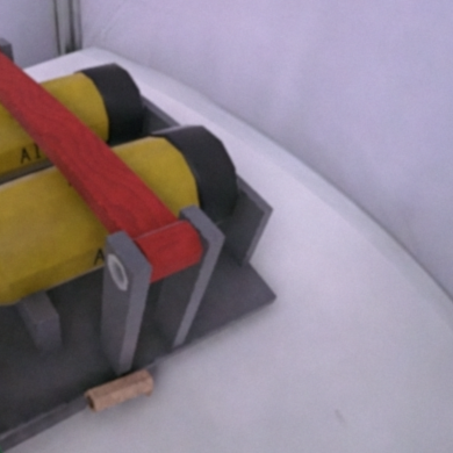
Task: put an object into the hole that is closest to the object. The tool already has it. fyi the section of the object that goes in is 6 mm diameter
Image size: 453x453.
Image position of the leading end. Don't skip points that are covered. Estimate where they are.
[88, 400]

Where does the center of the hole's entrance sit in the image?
[90, 402]

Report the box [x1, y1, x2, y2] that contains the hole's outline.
[87, 395, 93, 408]

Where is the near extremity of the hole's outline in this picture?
[92, 401]

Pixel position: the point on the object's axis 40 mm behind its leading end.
[15, 438]

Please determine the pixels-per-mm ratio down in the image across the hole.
2.1

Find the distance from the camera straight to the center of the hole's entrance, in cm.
20.1 cm

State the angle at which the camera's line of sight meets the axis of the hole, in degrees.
68.2°

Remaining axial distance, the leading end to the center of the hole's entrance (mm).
1.3 mm

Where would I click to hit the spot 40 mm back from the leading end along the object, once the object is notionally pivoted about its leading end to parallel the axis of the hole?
[10, 428]

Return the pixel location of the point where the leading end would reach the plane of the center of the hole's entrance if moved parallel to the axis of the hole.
[90, 399]

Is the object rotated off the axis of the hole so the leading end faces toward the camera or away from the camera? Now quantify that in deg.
away, 2.3°

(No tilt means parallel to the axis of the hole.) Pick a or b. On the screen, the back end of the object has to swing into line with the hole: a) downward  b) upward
b

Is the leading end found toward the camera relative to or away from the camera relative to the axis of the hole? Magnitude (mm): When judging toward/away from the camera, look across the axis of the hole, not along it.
toward, 1.7 mm

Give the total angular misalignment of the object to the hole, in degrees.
8.0°
